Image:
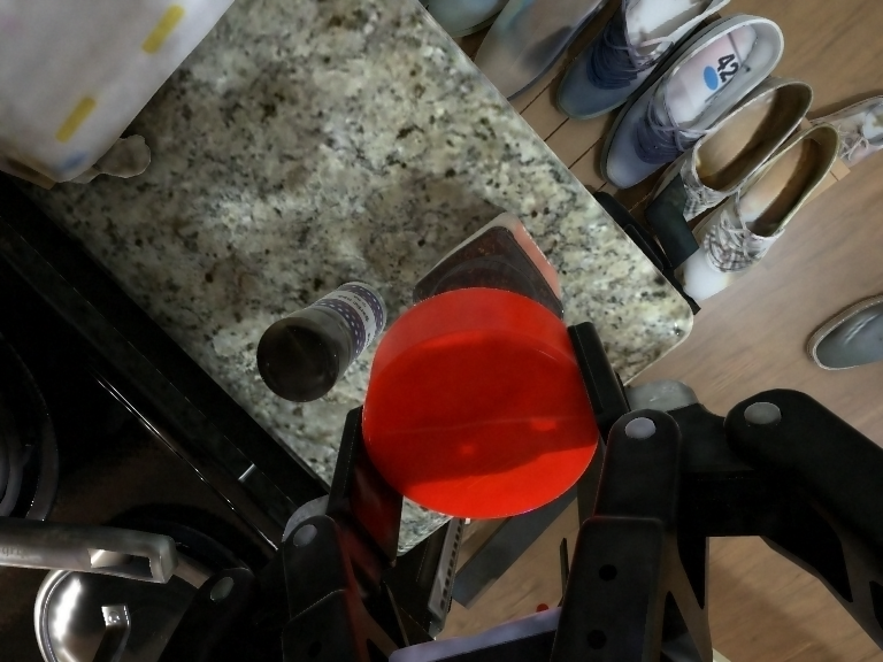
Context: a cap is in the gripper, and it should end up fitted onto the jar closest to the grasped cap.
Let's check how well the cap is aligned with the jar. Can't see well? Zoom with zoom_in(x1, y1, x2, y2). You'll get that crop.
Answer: zoom_in(310, 120, 740, 550)
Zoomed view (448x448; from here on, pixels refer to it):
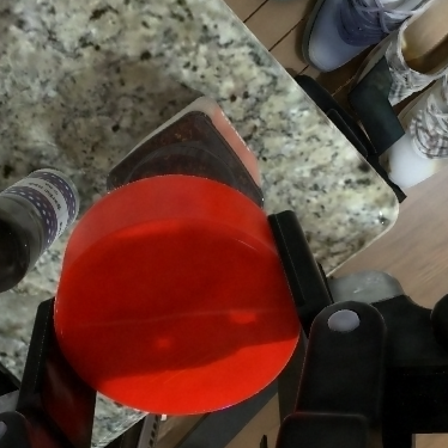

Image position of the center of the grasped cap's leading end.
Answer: (173, 272)

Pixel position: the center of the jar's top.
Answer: (176, 215)

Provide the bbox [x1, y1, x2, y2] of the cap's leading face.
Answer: [64, 173, 284, 355]

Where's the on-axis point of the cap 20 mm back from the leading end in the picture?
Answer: (175, 323)

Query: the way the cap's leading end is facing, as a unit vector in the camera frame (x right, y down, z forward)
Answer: [0.03, -0.49, 0.87]

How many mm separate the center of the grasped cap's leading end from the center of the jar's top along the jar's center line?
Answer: 94.8 mm

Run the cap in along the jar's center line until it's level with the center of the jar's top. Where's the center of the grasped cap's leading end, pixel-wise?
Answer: (197, 189)

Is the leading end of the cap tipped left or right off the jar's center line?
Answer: Left

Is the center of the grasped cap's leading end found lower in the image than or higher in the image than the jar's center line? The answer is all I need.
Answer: Higher

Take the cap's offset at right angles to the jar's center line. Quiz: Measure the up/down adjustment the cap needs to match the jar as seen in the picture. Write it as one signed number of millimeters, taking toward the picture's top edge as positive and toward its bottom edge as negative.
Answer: -11.4 mm

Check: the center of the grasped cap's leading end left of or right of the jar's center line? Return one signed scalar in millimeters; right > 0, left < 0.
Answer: 8.1

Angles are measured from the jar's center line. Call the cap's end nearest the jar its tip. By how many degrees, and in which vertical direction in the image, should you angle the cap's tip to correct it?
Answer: 13° down

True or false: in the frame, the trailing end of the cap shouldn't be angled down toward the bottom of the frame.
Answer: True
